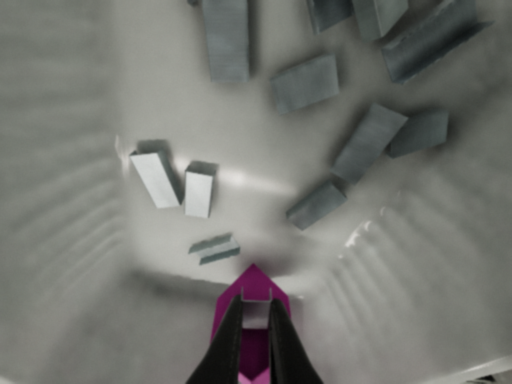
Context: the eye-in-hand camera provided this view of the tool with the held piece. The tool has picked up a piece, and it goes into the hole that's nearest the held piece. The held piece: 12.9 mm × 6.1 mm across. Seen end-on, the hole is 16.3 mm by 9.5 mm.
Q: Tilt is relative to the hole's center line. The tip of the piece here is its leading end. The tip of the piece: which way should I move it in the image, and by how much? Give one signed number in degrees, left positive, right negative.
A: -5°

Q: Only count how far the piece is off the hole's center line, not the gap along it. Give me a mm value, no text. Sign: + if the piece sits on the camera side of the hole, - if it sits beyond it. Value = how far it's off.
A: 3

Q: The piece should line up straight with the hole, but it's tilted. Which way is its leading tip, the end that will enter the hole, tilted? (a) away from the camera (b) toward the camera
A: a

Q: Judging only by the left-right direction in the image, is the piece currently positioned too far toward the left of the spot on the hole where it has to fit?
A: No

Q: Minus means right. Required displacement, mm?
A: 2 mm
